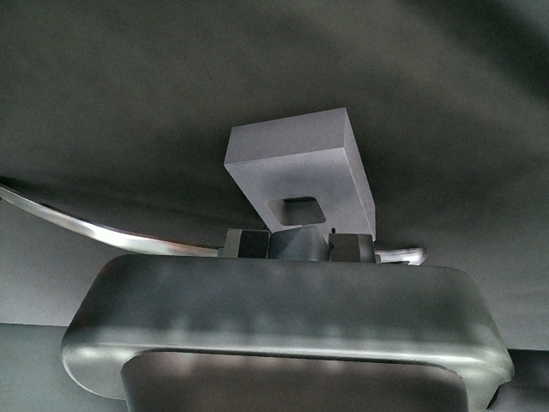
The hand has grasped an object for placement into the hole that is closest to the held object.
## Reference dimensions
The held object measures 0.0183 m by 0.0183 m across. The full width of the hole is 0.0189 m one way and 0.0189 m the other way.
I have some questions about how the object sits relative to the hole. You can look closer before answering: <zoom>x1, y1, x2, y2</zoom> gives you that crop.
<zoom>260, 150, 400, 290</zoom>
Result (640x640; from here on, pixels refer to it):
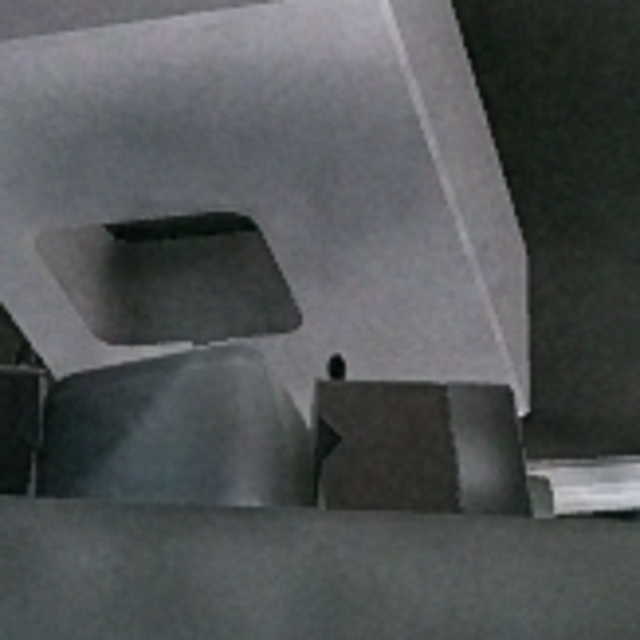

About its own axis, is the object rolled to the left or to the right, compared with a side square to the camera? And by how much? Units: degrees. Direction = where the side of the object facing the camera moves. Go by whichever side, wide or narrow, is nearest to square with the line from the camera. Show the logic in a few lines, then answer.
Across its leading end, its midline runs from (83, 421) to (291, 382)
Square to the camera, that would run from (74, 398) to (297, 406)
So it's rolled about 22° to the left
=> 22° left

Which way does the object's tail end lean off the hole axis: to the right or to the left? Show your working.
Leading end at (185, 402)
10 mm back along its center line: (181, 510)
If it were straight, that would be at (174, 516)
The difference has a component of 6.9 px to the right
At about 13.08 px/mm, that's 6.9 / 13.08 = 0.5 mm
Its tail end leans asin(0.5 / 10) = 3° that way, so its leading end points to the left
=> right

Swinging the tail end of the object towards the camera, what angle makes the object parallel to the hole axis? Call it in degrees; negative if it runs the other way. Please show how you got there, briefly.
If it were straight, the object would be seen about 62° from end-on
It's seen about 56° from end-on
Its tail end leans 62 - 56 = 6° nearer to the camera, so its leading end points further from the camera
=> -6

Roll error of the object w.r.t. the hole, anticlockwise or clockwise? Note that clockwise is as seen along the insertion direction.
anticlockwise

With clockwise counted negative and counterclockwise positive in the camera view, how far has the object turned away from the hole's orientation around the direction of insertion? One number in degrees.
+4°

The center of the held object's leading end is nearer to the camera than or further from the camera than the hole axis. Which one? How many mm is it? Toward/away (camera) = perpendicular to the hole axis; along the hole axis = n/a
0.2 mm further

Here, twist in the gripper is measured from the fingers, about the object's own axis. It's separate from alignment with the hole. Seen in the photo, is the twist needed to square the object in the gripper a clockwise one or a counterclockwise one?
It's a clockwise twist.

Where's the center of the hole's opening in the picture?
(171, 283)

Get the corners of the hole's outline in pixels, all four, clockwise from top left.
(24, 232), (250, 208), (311, 332), (102, 349)

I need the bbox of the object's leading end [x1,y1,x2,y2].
[41, 321, 324, 474]

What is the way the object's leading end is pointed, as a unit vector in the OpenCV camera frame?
[0.07, -0.78, 0.62]

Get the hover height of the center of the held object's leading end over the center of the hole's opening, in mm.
10.8

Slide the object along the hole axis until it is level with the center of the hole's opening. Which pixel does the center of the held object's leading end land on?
(196, 287)

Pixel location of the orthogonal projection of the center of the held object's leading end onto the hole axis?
(159, 398)
